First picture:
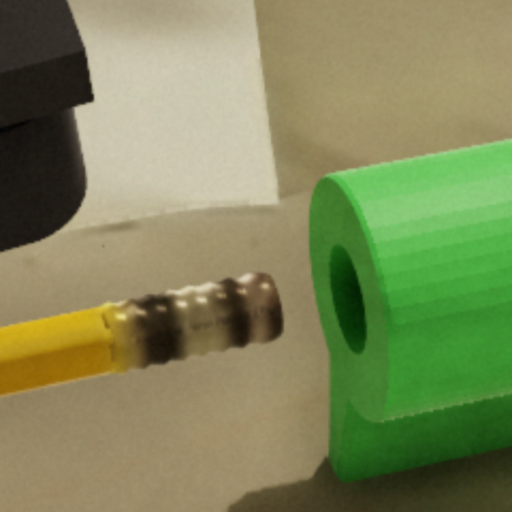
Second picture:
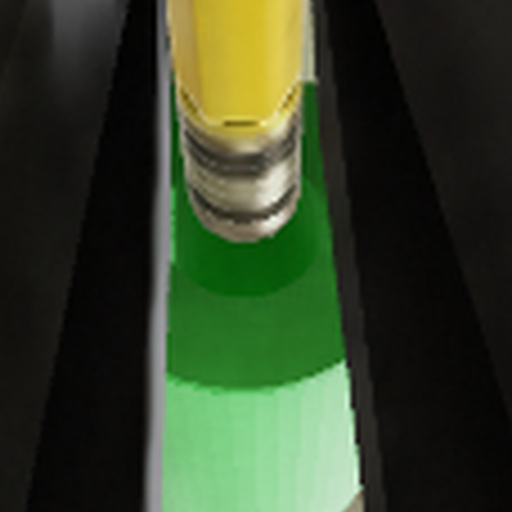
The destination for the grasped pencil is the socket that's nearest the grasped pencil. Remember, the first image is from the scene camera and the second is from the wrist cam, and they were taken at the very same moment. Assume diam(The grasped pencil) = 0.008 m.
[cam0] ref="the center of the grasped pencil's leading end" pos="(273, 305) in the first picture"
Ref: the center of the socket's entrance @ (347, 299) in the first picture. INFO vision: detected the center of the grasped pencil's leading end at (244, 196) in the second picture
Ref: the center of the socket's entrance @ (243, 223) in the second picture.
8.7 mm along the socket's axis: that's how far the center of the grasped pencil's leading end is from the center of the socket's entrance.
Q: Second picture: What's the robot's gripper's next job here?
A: It's lined up and straight, so guide it straight in.
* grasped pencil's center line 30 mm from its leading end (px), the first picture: (3, 362)
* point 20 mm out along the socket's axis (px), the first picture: (172, 334)
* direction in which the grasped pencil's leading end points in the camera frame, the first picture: [0.93, -0.20, 0.31]
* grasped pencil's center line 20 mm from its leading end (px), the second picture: (237, 64)
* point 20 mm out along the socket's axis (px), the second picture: (239, 108)
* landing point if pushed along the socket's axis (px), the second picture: (245, 240)
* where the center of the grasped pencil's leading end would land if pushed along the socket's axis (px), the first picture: (348, 289)
